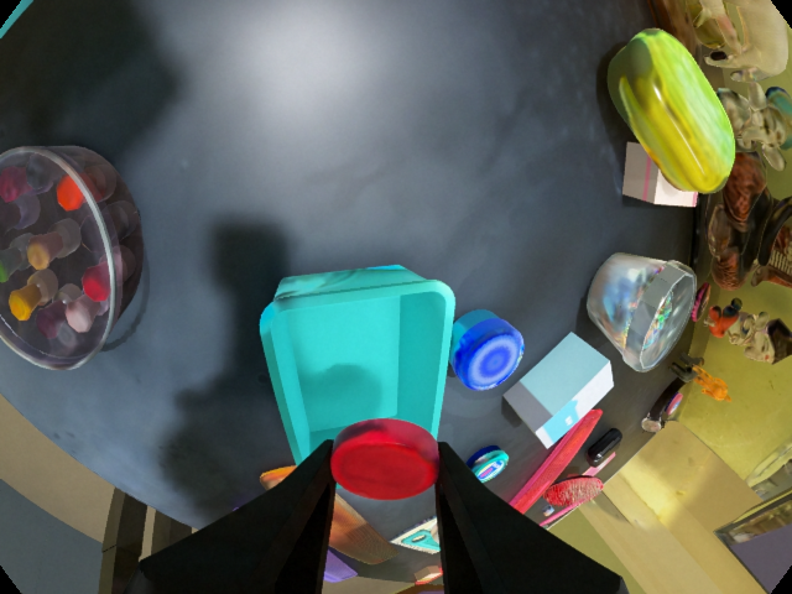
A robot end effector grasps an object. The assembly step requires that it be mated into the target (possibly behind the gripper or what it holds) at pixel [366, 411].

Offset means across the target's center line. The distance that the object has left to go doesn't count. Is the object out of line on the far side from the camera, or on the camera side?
On the camera side, 6.3 mm.
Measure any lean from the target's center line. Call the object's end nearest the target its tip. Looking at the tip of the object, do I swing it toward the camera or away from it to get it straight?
Toward
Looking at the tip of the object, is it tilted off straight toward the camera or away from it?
Away
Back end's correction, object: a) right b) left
a
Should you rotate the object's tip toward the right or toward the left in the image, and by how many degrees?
Toward the left, 18°
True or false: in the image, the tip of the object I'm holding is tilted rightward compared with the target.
True
